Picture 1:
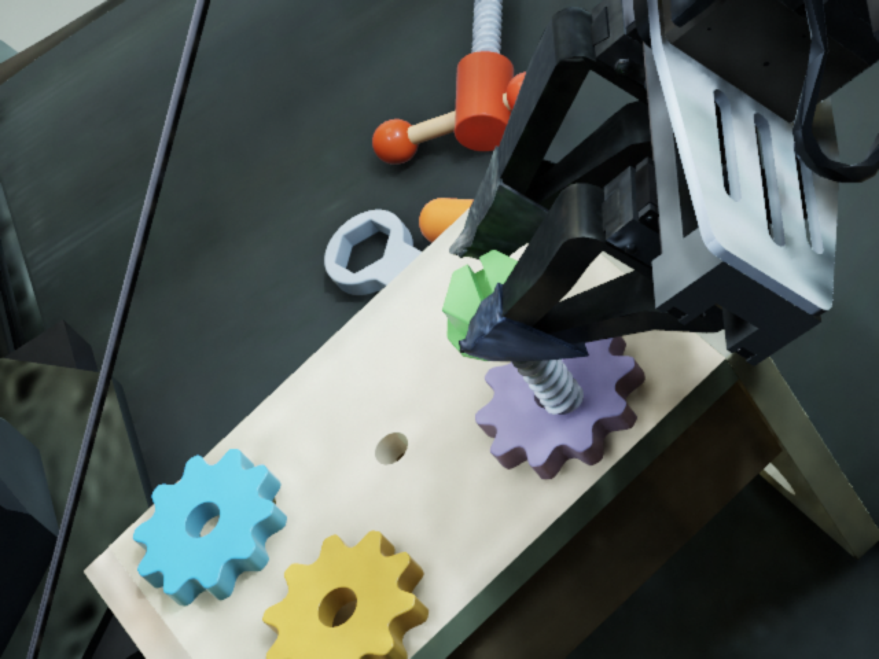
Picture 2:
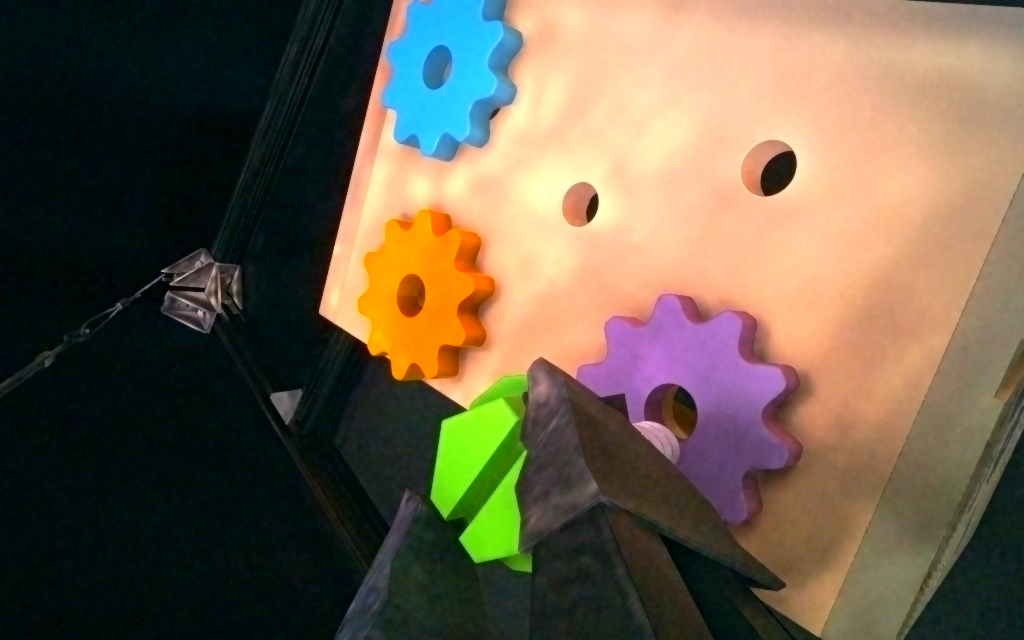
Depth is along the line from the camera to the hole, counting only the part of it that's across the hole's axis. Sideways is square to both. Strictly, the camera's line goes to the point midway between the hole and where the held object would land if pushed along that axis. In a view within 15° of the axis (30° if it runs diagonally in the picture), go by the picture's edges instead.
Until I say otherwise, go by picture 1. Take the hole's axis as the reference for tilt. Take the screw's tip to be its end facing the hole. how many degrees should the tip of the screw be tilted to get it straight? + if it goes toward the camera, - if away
-1.9°

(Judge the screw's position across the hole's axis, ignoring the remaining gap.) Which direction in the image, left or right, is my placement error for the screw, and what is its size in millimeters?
Right, 1 mm

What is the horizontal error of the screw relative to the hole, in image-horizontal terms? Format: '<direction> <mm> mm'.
right 1 mm

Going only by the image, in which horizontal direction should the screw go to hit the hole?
Leftward

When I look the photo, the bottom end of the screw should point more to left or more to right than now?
right

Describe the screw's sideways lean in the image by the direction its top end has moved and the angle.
Right, 2.4°

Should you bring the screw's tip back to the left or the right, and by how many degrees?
The right, 2.4°

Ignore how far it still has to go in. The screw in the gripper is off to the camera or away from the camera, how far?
To the camera, 8 mm.

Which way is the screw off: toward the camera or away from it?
Toward the camera, 8 mm.
